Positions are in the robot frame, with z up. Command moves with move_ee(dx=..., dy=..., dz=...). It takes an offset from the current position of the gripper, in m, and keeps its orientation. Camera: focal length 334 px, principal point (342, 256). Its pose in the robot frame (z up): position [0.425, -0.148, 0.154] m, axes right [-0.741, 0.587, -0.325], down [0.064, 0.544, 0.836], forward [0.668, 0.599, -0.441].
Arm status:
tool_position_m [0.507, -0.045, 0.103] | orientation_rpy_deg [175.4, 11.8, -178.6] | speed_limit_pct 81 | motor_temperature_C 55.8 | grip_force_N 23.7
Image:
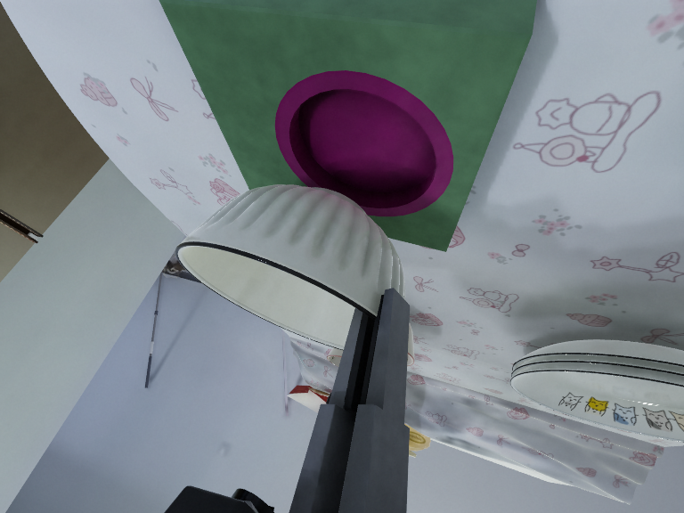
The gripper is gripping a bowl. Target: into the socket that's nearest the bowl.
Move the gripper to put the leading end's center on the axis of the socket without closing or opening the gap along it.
move_ee(dx=-0.027, dy=-0.019, dz=0.000)
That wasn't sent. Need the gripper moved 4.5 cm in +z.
move_ee(dx=0.000, dy=0.000, dz=0.045)
